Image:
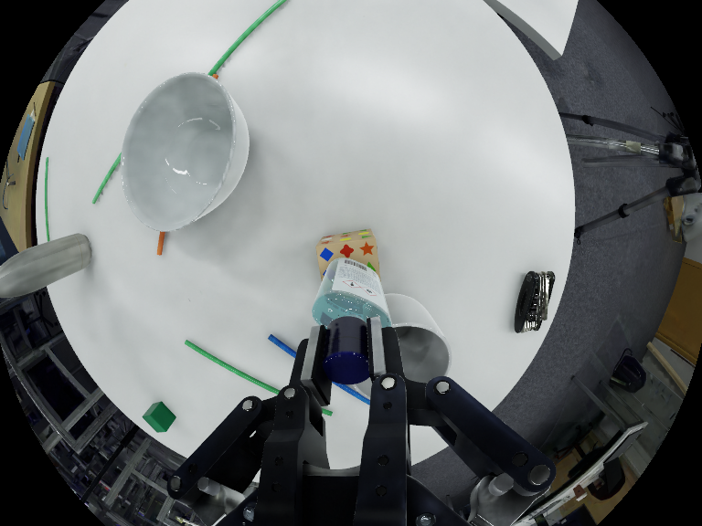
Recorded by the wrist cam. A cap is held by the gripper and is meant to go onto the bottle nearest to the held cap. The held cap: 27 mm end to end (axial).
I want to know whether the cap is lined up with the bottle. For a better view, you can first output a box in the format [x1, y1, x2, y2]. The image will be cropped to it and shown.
[300, 280, 400, 380]
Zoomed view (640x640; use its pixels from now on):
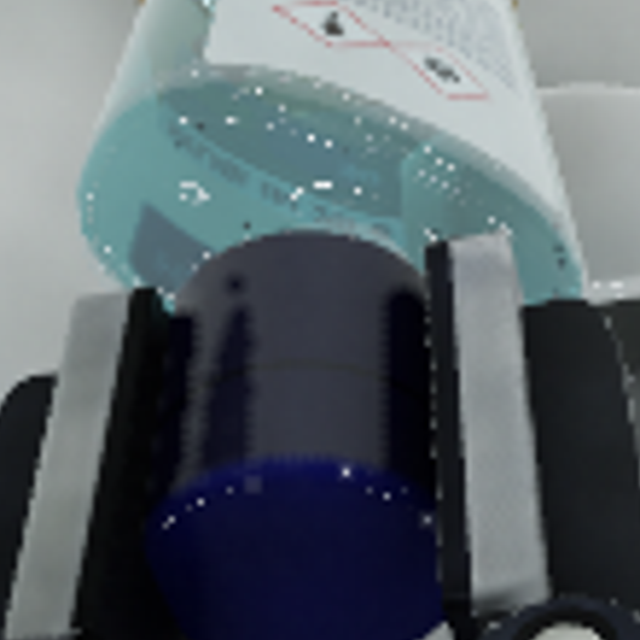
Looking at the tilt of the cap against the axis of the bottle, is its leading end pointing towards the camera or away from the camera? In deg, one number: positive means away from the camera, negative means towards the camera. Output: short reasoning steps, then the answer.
If it were straight, the cap would be seen about 31° from end-on
It's seen about 42° from end-on
Its tail end leans 42 - 31 = 11° away from the camera, so its leading end points towards the camera
Answer: -11
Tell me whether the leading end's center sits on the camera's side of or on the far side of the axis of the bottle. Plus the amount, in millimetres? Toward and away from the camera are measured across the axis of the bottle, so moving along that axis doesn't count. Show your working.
Leading end at (308, 337), bottle at (334, 296)
Gap along the axis ≈ 6.5 mm
Pushed straight on, it lands at (310, 299)
Its miss has a component of 3.7 px away from the camera
Scale that way ≈ 9.82 px/mm
Offset = 3.7 / 9.82 = 0.4 mm
Answer: 0.4 mm to the far side
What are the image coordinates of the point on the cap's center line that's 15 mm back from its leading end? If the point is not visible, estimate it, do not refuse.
(306, 466)
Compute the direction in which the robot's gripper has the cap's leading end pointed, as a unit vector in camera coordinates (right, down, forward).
[0.01, -0.44, 0.90]
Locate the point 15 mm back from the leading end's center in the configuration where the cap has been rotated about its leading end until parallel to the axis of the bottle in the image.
(303, 437)
